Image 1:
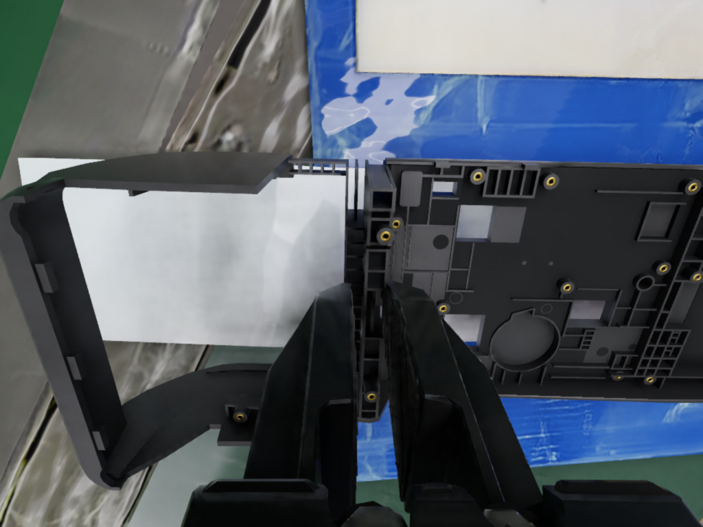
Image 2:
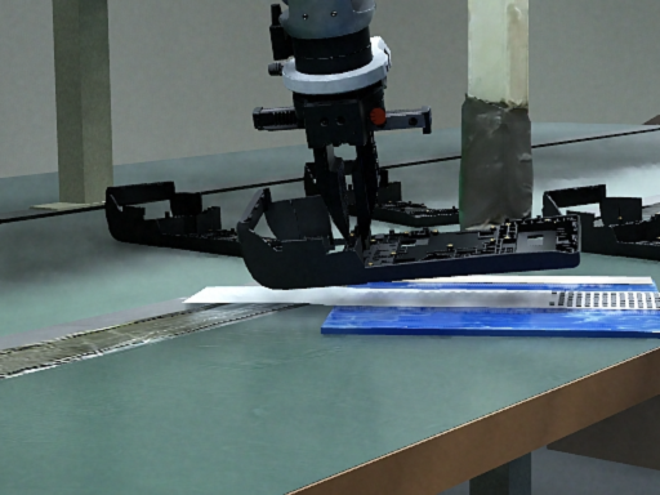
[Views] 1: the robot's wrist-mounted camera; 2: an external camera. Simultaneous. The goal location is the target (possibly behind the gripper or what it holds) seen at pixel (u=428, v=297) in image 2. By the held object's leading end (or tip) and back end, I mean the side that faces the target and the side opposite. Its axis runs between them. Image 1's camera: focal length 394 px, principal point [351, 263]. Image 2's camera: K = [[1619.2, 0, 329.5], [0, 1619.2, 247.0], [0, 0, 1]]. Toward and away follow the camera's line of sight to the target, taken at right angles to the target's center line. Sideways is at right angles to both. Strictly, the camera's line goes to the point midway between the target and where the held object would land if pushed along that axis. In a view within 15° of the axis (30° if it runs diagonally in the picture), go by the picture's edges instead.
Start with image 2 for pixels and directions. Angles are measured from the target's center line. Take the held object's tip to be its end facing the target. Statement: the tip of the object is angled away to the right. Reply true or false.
true
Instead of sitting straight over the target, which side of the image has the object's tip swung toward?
Right
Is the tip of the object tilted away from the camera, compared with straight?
Yes
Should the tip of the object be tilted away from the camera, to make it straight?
No
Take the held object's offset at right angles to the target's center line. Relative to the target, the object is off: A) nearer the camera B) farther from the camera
A
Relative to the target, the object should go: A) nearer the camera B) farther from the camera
B
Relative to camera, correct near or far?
Far
